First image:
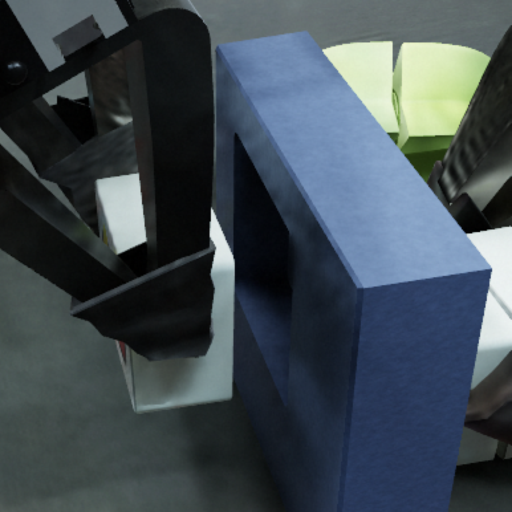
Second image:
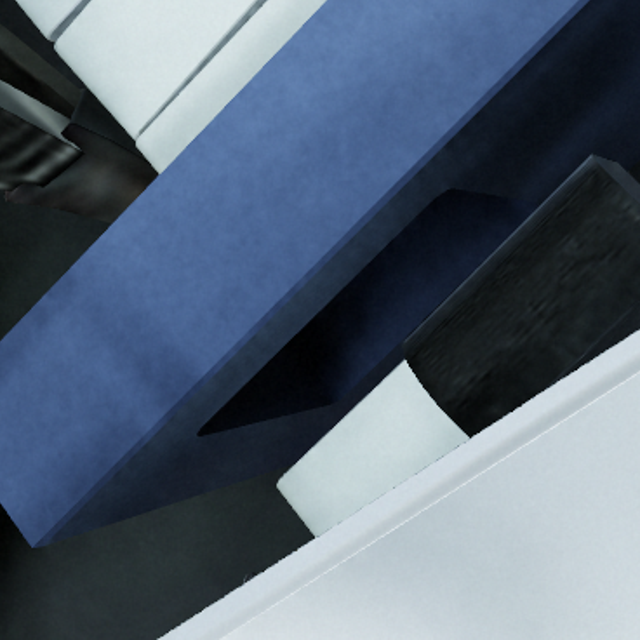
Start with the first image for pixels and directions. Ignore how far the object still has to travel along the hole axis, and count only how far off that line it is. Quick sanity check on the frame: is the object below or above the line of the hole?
Below

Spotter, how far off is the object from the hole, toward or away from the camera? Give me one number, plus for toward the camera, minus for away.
-2.7 mm

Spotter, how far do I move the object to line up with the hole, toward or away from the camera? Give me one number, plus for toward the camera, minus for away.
+2.7 mm
